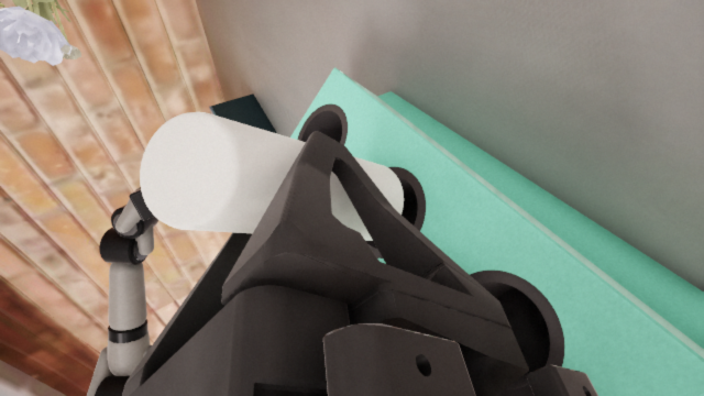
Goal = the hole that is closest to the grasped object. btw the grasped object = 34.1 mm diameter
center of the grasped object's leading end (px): [373, 202]
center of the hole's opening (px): [384, 211]
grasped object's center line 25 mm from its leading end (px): [333, 195]
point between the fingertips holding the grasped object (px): [300, 170]
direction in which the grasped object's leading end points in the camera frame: [0.68, 0.12, 0.72]
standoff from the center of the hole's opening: 9 mm
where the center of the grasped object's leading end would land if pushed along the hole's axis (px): [385, 206]
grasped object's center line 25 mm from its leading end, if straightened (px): [335, 189]
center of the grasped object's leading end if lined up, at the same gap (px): [373, 207]

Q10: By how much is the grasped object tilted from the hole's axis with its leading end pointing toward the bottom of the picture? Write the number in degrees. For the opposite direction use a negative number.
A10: -6
